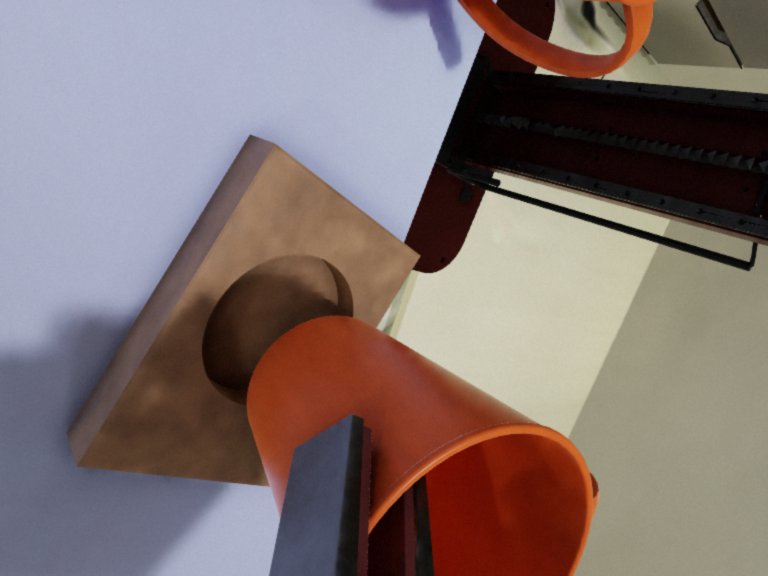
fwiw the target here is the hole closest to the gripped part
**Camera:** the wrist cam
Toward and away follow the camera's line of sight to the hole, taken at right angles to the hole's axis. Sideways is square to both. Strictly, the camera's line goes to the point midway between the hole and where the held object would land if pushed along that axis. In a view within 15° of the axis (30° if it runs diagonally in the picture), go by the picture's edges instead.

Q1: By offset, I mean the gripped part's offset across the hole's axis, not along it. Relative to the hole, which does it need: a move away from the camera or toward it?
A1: toward
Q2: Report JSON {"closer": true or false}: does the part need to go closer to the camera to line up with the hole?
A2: {"closer": true}
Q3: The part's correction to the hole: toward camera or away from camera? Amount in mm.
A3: Toward camera, 23.5 mm.
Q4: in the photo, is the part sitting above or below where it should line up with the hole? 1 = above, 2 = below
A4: 2
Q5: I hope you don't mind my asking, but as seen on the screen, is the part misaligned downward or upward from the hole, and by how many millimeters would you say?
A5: Downward, 5.8 mm
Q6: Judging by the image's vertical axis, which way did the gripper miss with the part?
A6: Down
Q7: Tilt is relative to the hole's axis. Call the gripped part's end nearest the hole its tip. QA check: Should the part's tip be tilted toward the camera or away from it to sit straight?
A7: The tip should be tilted 14° toward the camera.
